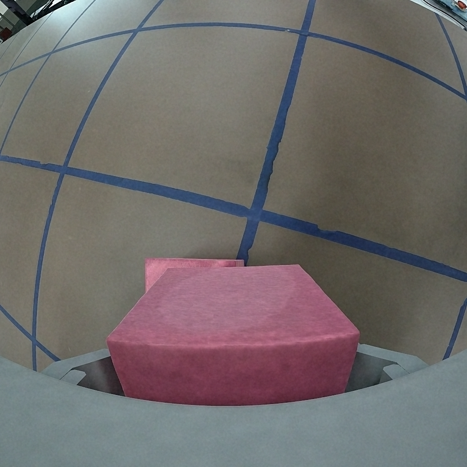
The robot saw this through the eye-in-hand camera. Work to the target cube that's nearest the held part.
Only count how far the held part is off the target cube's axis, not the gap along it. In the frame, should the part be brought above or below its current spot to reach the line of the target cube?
Above
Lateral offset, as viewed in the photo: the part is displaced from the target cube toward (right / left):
Right
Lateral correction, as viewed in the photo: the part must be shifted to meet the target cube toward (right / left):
Left
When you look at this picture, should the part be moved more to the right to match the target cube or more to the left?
left
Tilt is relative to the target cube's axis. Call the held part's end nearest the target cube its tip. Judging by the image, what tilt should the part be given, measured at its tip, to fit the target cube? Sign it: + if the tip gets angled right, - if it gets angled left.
8°
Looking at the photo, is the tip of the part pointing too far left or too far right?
It's pointing too far left.
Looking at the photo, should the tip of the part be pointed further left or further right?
It should be pointed further right.
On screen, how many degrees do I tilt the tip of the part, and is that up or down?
14°, down
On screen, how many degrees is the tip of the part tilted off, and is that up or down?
14°, up
